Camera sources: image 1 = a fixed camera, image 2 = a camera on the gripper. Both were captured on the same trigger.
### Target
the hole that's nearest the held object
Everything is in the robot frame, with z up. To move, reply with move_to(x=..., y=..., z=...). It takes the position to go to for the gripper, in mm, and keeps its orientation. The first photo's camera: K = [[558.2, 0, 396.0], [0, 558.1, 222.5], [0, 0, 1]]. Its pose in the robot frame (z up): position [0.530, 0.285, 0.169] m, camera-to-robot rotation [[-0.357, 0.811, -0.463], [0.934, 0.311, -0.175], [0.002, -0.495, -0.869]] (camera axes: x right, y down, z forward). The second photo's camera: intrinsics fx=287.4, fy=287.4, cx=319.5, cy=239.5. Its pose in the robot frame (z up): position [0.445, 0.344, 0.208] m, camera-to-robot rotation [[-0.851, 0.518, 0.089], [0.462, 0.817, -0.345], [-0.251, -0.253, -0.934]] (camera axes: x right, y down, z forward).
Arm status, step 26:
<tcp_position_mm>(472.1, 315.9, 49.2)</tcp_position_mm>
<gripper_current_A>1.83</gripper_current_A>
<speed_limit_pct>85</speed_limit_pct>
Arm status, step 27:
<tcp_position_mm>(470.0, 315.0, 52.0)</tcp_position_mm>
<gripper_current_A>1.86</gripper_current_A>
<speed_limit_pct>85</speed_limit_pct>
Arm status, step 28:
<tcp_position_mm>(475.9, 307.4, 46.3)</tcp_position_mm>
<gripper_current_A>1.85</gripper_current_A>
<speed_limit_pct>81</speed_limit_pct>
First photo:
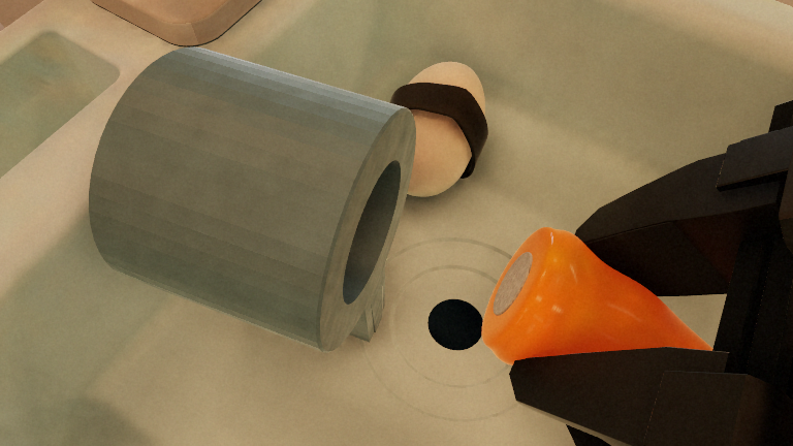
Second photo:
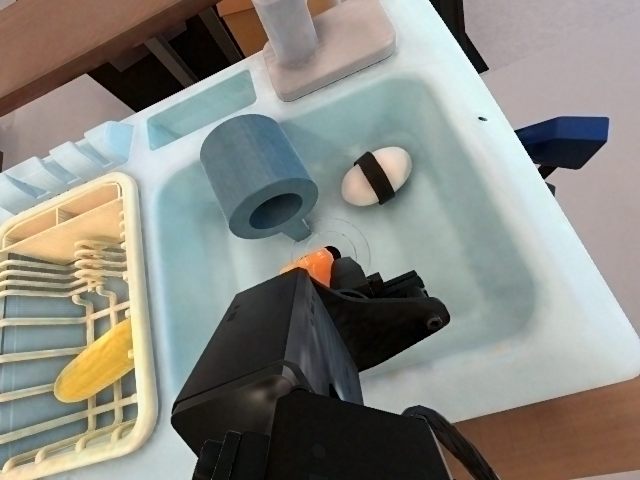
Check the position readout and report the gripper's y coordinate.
307.4
